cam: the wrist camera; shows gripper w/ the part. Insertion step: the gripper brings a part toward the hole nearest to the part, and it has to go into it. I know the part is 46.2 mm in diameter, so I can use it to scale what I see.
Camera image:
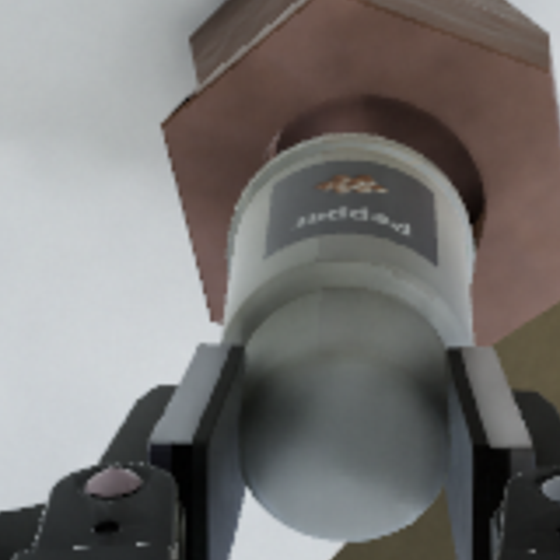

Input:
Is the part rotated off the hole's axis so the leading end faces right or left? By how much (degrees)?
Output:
Left, 7°

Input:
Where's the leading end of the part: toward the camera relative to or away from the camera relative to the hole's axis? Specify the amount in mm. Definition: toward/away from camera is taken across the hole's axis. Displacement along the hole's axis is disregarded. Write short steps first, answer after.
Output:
Leading end at [350, 248], hole at [368, 205]
Gap along the axis ≈ 21.9 mm
Pushed straight in, it lands at [366, 203]
Its miss has a component of 1.3 px toward the camera
Scale that way ≈ 4.34 px/mm
Offset = 1.3 / 4.34 = 0.3 mm
Answer: Toward, 0.3 mm

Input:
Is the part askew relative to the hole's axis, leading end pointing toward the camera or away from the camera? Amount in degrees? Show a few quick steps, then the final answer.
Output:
If it were straight, the part would be seen about 27° from end-on
It's seen about 22° from end-on
Its rear end leans 27 - 22 = 5° toward the camera, so its leading end points away from the camera
Answer: Away, 5°

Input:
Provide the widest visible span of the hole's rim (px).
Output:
232 px

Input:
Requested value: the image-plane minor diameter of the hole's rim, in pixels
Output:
210 px

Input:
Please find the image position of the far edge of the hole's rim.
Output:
[334, 301]

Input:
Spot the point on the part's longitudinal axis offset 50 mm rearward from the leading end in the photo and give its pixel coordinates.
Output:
[346, 375]

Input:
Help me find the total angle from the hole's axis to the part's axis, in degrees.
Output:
9°
